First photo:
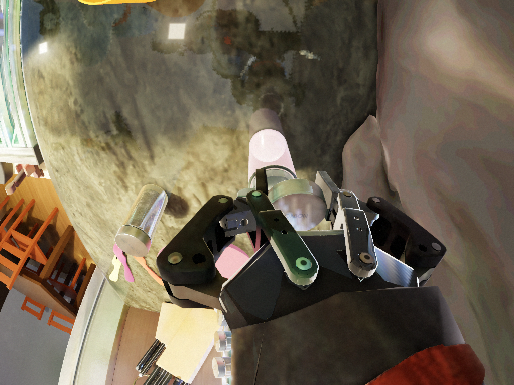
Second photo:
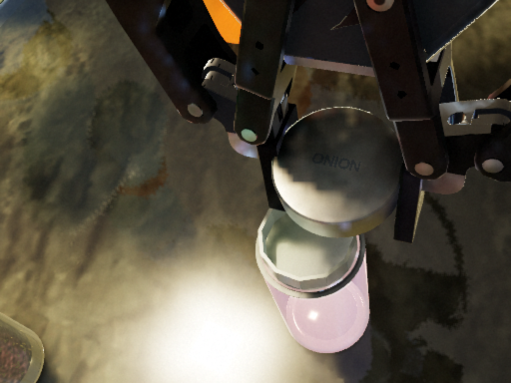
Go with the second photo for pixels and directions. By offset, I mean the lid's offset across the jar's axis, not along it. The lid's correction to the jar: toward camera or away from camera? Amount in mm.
Toward camera, 6.9 mm.
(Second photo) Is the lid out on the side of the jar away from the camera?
Yes
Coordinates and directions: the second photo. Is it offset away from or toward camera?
Away
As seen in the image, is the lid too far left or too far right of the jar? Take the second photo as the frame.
Too far right
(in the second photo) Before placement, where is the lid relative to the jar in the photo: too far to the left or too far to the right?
It's too far to the right.
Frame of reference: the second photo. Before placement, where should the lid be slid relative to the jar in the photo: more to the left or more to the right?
It should be slid more to the left.
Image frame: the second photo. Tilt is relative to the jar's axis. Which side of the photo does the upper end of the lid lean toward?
The left.
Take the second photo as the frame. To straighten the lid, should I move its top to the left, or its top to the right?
Top to the right
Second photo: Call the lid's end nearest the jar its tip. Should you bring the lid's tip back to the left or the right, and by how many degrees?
The left, 2.4°
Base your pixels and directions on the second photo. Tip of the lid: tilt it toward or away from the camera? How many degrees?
Toward, 6.1°
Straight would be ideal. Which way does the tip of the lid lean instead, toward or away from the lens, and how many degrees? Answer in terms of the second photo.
Away from the lens, 6.1°
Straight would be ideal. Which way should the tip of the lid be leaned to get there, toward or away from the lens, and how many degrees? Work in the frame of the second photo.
Toward the lens, 6.1°
